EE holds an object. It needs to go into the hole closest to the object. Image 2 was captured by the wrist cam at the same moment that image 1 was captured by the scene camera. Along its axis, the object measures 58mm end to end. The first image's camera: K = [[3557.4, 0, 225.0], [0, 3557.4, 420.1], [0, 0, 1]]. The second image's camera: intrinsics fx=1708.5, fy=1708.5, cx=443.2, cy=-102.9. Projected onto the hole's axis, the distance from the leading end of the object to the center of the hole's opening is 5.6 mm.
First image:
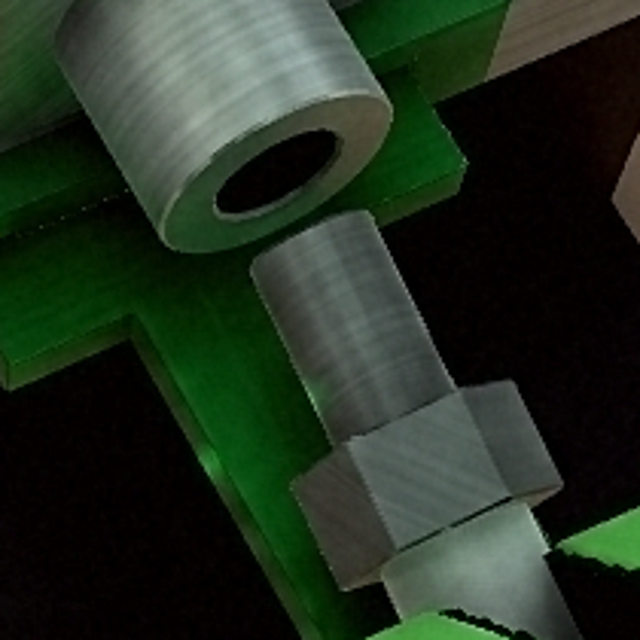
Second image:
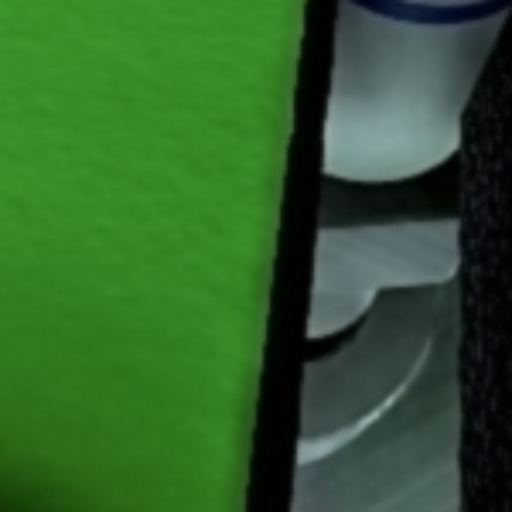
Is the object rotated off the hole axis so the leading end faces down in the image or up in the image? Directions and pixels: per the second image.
down
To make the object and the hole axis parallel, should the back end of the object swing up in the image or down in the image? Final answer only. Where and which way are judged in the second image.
down
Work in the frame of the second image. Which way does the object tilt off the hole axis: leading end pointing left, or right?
left
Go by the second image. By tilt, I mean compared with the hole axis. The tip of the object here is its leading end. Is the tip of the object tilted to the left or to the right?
The tip is tilted to the left.
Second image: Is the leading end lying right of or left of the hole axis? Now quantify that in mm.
right, 0.5 mm
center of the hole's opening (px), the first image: x=277, y=174
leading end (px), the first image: x=307, y=238
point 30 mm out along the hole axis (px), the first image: x=475, y=507
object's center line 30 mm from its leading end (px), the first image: x=482, y=601
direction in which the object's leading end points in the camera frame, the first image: [-0.42, -0.89, 0.15]
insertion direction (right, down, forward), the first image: [-0.47, -0.83, 0.31]
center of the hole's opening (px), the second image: x=285, y=280
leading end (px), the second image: x=299, y=259
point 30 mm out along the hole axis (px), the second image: x=327, y=154
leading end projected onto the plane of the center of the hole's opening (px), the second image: x=293, y=278
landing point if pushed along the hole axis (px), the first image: x=271, y=178
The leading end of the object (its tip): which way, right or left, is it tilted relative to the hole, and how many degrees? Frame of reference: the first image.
Right, 5°
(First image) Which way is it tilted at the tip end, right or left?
right
